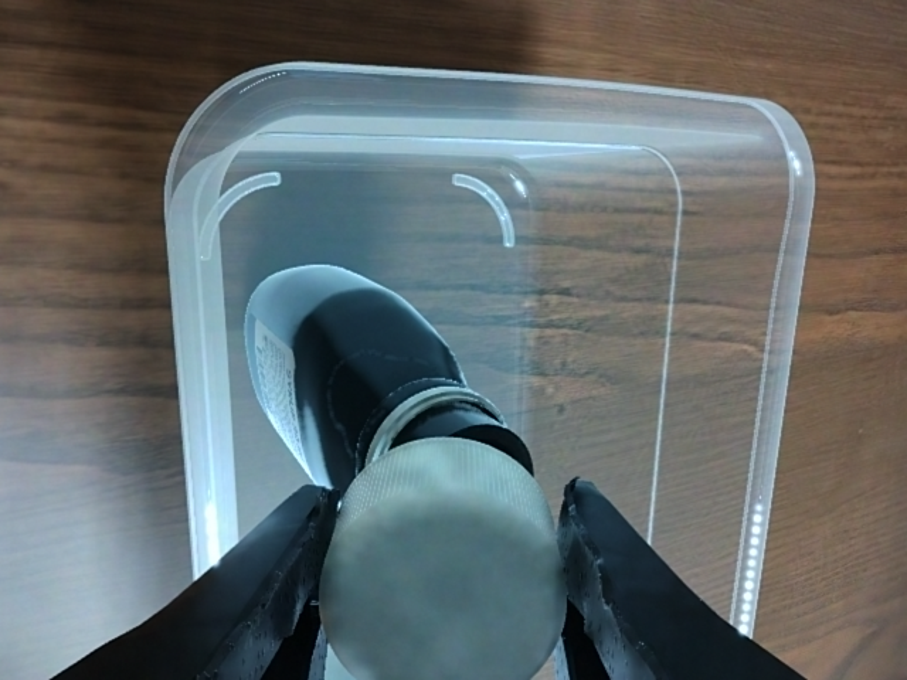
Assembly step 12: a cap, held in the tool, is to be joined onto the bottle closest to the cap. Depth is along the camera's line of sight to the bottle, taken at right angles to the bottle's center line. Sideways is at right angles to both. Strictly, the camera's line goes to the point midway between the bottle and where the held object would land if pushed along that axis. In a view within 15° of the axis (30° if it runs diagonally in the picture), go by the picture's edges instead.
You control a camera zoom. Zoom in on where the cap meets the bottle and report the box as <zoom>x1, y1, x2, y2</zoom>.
<zoom>130, 190, 620, 680</zoom>
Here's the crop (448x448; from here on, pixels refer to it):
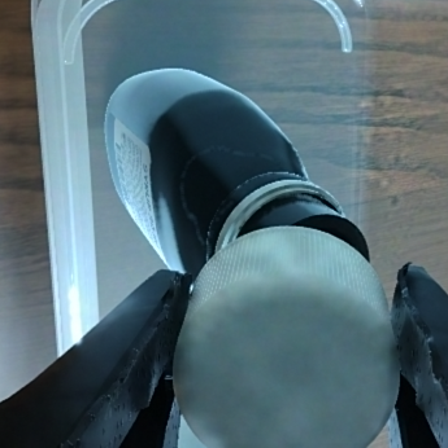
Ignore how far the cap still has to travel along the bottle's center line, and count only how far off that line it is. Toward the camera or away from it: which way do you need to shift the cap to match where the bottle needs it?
Away
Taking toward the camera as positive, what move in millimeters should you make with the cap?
-13.3 mm
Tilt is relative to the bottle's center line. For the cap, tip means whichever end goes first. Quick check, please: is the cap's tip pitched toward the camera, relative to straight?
No
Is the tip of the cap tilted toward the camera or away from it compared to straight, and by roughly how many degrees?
Away from the camera, 19.9°
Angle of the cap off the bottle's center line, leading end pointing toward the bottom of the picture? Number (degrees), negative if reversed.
-19.4
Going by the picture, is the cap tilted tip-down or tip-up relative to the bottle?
tip-up
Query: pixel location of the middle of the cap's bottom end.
[288, 319]
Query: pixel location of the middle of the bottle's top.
[316, 277]
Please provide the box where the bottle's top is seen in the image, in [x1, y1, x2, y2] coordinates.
[255, 215, 371, 338]
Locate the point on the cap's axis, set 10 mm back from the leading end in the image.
[286, 357]
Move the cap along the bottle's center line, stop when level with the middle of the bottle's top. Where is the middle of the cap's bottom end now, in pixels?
[241, 269]
